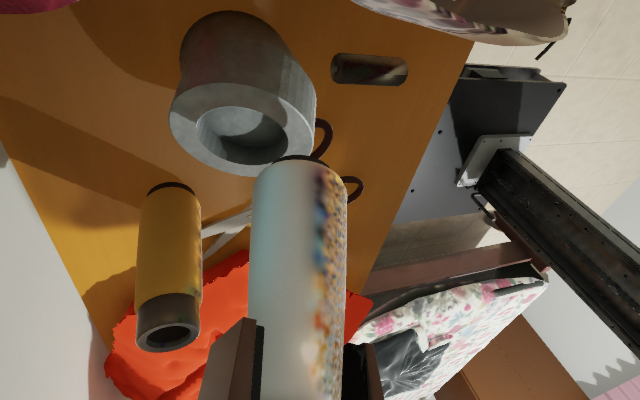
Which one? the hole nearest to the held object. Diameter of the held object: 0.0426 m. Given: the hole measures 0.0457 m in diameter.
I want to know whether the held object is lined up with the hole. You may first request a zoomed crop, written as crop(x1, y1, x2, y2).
crop(130, 10, 520, 400)
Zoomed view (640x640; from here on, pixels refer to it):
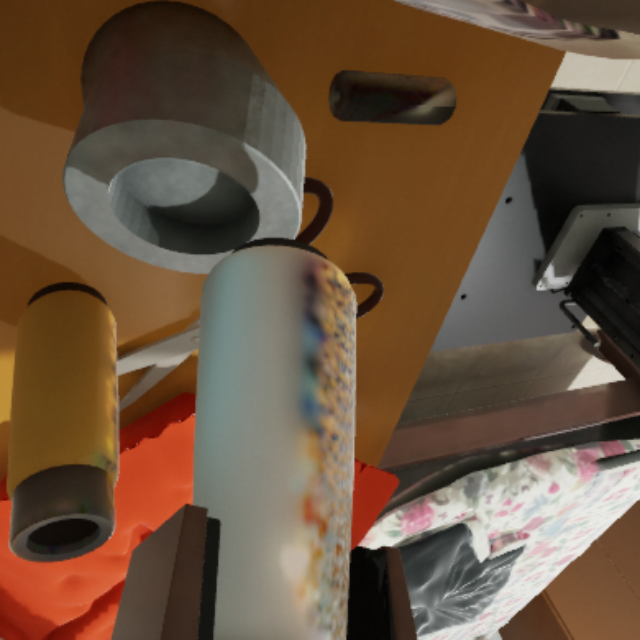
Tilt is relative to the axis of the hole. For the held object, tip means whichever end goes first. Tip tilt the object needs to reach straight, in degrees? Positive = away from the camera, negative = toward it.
-7°
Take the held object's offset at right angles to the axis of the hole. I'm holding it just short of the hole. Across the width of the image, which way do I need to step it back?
To the left.
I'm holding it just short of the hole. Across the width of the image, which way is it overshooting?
To the right.
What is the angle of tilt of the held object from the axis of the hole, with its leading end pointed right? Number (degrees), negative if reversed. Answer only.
-1
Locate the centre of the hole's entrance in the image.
[185, 211]
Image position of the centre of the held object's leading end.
[279, 274]
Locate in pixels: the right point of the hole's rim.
[259, 223]
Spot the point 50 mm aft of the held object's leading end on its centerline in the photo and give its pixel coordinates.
[273, 437]
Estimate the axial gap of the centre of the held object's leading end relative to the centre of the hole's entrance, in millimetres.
21 mm
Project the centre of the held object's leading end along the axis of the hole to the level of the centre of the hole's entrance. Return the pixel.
[284, 215]
